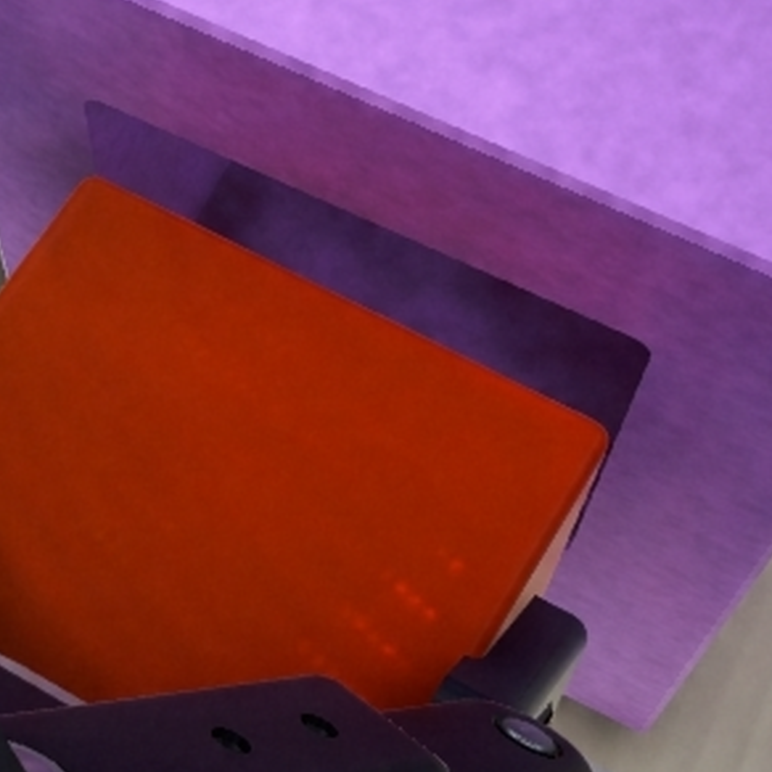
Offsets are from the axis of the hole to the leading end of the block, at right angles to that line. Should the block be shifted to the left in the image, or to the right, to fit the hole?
It should be shifted to the left.

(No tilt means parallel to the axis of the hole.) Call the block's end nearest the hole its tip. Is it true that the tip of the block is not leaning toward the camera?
Yes

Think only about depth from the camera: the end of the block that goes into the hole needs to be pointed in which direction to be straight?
Toward the camera

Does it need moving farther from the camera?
No.

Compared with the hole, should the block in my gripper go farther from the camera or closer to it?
It should go closer to the camera.

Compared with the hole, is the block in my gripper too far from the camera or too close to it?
It's too far from the camera.

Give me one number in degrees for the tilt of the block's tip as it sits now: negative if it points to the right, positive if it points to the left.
-3°

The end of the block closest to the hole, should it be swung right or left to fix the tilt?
It should be swung left.
